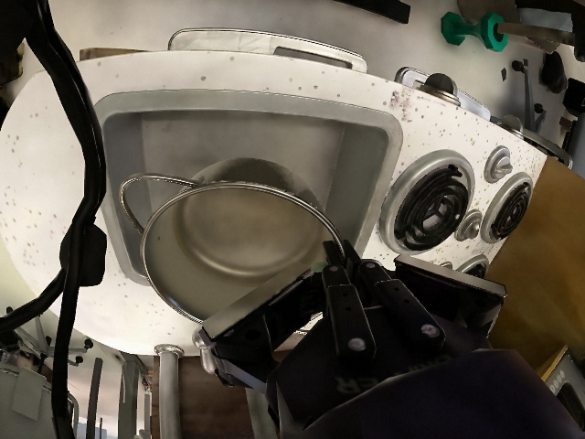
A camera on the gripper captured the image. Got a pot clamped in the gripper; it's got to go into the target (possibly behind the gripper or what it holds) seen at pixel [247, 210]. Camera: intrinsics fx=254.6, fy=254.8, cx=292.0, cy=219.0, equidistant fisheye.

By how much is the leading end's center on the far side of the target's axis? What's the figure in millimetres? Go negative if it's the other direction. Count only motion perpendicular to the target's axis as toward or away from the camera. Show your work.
Leading end at (249, 223), target at (247, 210)
Gap along the axis ≈ 8.9 mm
Pushed straight in, it lands at (248, 217)
Its miss has a component of 7.2 px further from the camera
Scale that way ≈ 1.01 px/mm
Offset = 7.2 / 1.01 = 7.1 mm
Final answer: 7.1
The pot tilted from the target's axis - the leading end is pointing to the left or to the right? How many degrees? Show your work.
Leading end at (249, 223)
50 mm back along its center line: (242, 267)
If it were straight, that would be at (256, 268)
The difference has a component of 13.8 px to the left
At about 1.54 px/mm, that's 13.8 / 1.54 = 9.0 mm
Its back end leans asin(9.0 / 50) = 10° that way, so its leading end points to the right
Final answer: right, 10°
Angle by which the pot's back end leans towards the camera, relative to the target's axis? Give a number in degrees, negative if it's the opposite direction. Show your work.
Leading end at (249, 223)
50 mm back along its center line: (242, 267)
If it were straight, that would be at (256, 268)
The difference has a component of 2.5 px nearer to the camera
At about 1.07 px/mm, that's 2.5 / 1.07 = 2.3 mm
Its back end leans asin(2.3 / 50) = 3° that way, so its leading end points further from the camera
Final answer: 3
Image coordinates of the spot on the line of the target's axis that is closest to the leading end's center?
(248, 216)
